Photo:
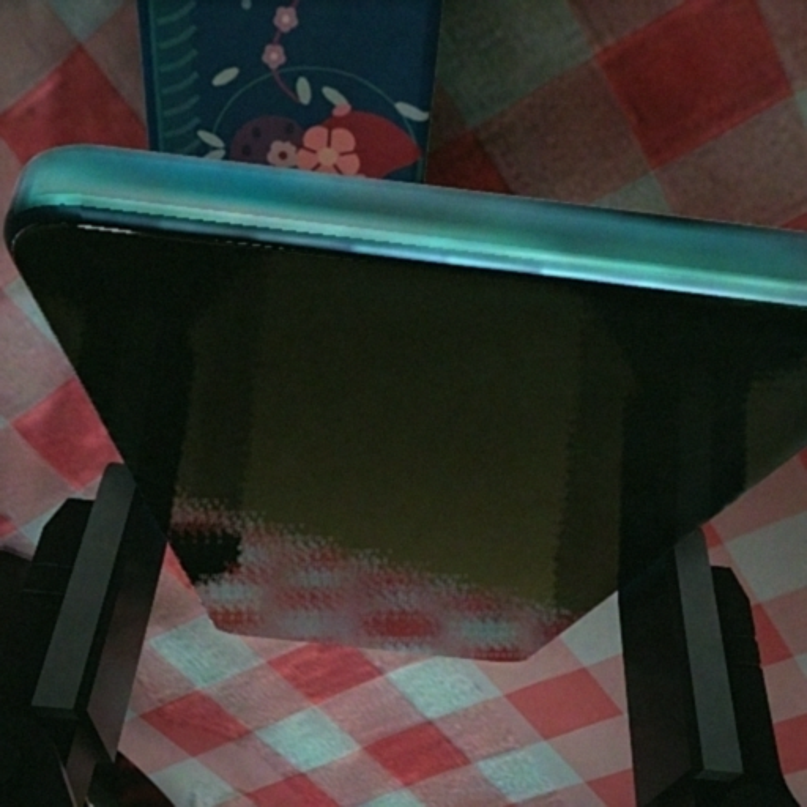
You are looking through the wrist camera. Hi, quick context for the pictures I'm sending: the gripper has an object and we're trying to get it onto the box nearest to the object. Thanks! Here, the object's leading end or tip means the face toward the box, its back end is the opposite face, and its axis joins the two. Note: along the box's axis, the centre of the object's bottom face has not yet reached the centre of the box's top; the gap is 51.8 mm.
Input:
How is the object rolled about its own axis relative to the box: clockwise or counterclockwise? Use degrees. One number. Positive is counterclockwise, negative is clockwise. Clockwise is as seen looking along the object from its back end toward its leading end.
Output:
-2.0

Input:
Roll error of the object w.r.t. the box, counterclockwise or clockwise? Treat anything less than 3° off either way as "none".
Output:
none

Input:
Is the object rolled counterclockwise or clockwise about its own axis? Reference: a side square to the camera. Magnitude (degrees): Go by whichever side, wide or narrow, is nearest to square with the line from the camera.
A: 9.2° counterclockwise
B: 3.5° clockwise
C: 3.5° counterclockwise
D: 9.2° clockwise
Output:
B

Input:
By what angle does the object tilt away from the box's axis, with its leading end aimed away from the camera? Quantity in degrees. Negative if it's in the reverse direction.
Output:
-28.8

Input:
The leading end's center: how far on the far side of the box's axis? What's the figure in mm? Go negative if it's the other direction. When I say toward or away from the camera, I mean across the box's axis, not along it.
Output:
13.1

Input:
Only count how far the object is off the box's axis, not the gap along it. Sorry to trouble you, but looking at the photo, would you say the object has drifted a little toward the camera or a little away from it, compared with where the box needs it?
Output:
away

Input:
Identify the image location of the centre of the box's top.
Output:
x=284, y=254

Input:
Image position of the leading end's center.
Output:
x=402, y=511

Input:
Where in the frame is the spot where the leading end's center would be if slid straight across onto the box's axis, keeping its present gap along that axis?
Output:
x=230, y=412

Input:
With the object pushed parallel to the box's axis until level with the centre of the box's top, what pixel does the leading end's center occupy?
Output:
x=414, y=339
